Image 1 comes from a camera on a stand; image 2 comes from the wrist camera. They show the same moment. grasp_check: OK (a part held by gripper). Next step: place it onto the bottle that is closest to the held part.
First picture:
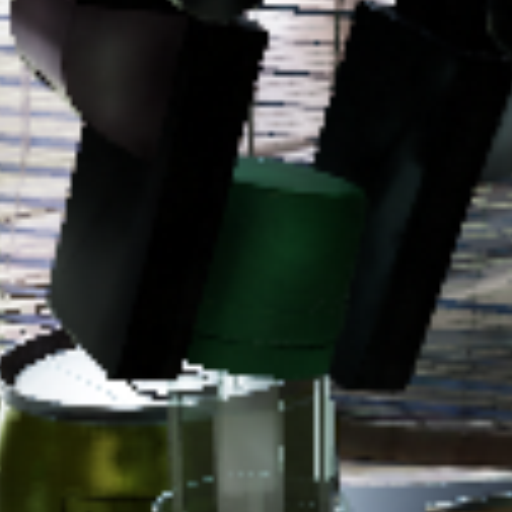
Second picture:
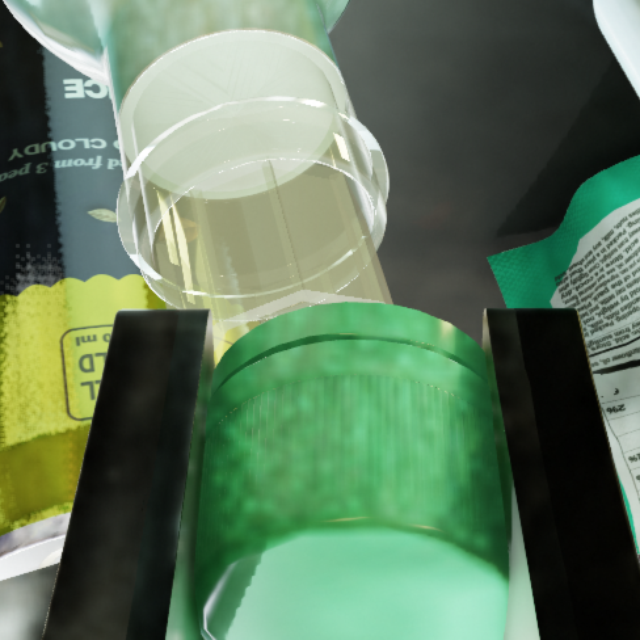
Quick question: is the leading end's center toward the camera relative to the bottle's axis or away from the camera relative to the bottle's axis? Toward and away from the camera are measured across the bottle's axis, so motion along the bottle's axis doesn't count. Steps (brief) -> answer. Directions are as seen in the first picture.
The first picture: leading end at (223, 347), bottle at (247, 388)
The second picture: leading end at (355, 400), bottle at (296, 365)
Let g be the gap along the axis, d the offset away from the first picture's camera, and s the offset to the right in the first picture
s ≈ -2.6 mm
In the first picture it looks 4.7 mm out along the axis: 0.96 g + 0.29 d = 4.7
In the second picture it looks 4.1 mm across the axis (right is positive): -0.56 d - 0.83 s = 4.1
Solving: g = 5.9 mm, d = -3.5 mm
Answer: toward
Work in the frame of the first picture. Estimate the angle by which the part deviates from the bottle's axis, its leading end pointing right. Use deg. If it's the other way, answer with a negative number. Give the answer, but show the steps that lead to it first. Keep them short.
Leading end at (223, 347)
10 mm back along its center line: (241, 260)
If it were straight, that would be at (220, 259)
The difference has a component of 20.9 px right
At about 8.99 px/mm, that's 20.9 / 8.99 = 2.3 mm
Its tail end leans asin(2.3 / 10) = 13° that way, so its leading end points left
Answer: -13
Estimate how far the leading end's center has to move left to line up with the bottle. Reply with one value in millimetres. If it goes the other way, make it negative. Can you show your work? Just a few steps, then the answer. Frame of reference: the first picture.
Leading end at (223, 347), bottle at (247, 388)
Gap along the axis ≈ 5.9 mm
Pushed straight on, it lands at (225, 398)
Its miss has a component of 22.3 px left
Scale that way ≈ 8.61 px/mm
Offset = 22.3 / 8.61 = 2.6 mm
Answer: -2.6
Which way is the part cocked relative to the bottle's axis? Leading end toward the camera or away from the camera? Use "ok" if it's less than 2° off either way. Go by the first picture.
toward
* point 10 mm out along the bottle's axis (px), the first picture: (245, 303)
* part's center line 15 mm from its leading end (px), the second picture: (355, 559)
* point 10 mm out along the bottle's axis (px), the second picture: (320, 462)
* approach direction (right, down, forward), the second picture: [-0.24, -0.68, 0.69]
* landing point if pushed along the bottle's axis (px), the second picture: (339, 344)
